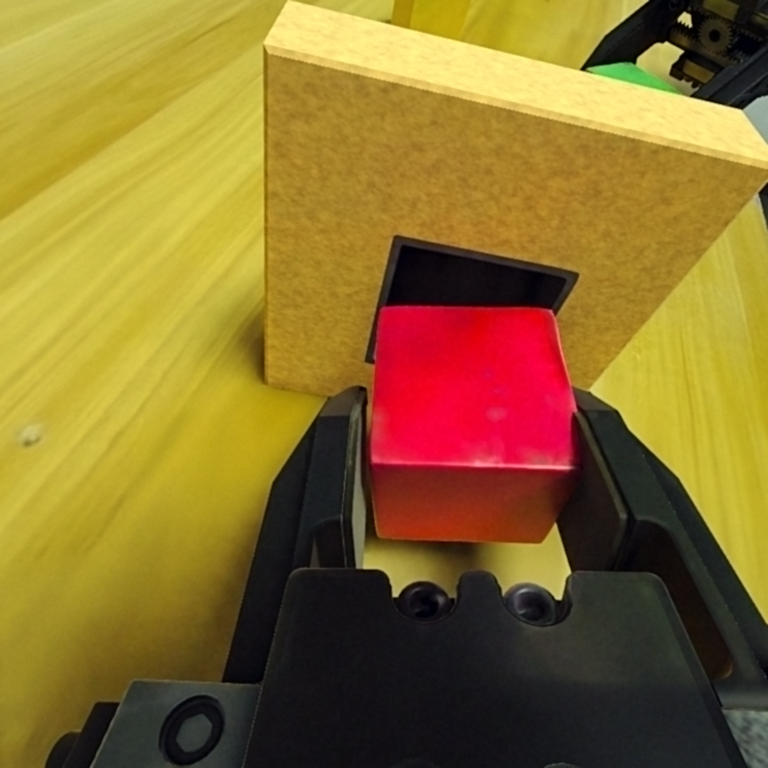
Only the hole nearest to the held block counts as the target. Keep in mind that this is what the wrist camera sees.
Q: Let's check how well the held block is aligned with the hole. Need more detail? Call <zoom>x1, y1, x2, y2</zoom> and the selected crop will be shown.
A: <zoom>250, 190, 670, 610</zoom>
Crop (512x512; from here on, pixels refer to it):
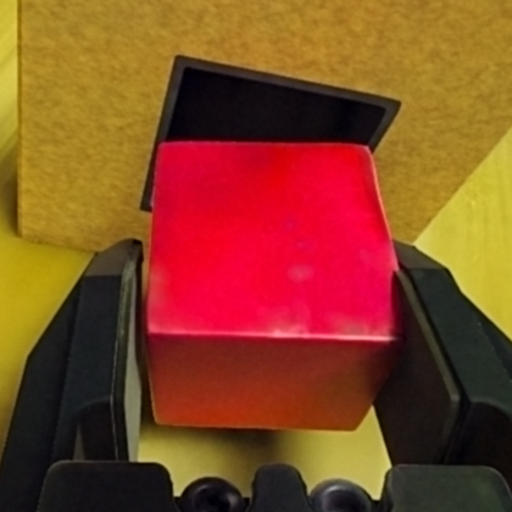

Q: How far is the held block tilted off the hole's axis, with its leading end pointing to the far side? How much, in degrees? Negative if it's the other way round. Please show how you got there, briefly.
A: If it were straight, the held block would be seen about 50° from end-on
It's seen about 52° from end-on
Its rear end leans 52 - 50 = 2° to the far side, so its leading end points to the near side
=> -2

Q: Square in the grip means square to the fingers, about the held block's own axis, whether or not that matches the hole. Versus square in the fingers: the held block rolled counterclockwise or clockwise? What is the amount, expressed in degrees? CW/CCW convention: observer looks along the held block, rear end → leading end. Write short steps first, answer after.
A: Across its leading end, its midline runs from (160, 207) to (350, 210)
Square in the fingers, that would run from (160, 208) to (351, 209)
So it's rolled about 2° clockwise
=> 2° clockwise

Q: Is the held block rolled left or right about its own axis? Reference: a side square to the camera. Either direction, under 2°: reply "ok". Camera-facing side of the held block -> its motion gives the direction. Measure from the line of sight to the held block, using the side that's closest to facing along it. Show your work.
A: Across its leading end, its midline runs from (160, 207) to (350, 210)
Square to the camera, that would run from (161, 214) to (352, 203)
So it's rolled about 7° right
=> right

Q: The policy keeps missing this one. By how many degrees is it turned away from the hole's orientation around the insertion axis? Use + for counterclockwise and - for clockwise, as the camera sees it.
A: 12°

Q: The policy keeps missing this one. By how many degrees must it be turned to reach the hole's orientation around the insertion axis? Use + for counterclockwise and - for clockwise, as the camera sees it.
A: -12°

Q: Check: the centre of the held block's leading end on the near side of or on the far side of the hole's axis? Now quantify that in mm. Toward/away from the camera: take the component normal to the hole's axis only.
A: 3.7 mm to the far side

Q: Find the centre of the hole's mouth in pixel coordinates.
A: (257, 162)

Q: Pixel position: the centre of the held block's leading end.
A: (254, 209)

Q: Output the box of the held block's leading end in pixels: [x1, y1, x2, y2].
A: [157, 139, 374, 264]

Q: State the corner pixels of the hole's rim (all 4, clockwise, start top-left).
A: (184, 66), (391, 107), (312, 235), (148, 206)

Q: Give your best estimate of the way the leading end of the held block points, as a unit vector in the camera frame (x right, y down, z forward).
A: [0.05, -0.81, 0.58]

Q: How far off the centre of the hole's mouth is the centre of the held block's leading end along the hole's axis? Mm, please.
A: 9.7 mm

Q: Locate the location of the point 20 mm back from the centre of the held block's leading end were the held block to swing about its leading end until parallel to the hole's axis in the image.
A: (256, 290)

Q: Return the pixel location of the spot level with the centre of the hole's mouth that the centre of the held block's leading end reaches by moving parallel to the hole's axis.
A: (254, 174)
